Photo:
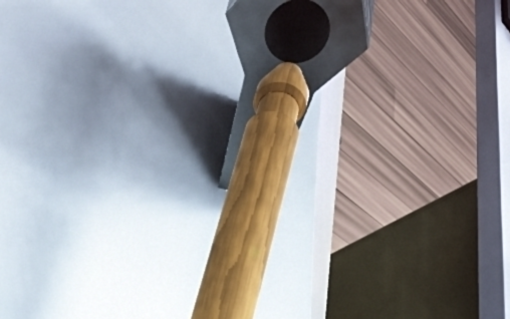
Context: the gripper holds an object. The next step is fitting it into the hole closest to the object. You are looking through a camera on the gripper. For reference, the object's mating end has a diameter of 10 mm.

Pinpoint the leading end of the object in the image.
(287, 75)

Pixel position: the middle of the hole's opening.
(296, 32)

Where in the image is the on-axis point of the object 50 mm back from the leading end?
(227, 296)

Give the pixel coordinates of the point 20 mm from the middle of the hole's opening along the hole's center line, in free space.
(283, 102)

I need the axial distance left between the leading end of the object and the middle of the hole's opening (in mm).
11.0 mm

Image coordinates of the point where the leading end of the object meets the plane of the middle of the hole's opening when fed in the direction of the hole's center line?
(294, 38)

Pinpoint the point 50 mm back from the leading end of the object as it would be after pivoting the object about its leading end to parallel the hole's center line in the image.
(246, 286)

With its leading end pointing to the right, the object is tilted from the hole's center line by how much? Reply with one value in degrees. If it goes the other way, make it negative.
3.1

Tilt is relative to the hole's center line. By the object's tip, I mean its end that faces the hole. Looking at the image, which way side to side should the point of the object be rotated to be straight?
Left

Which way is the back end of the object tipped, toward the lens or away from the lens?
Away from the lens

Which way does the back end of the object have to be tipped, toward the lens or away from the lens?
Toward the lens

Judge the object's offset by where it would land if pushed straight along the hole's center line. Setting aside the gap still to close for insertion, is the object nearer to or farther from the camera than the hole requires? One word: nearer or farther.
farther

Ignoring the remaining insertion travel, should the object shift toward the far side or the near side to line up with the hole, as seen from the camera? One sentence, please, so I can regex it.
It should shift toward the near side.
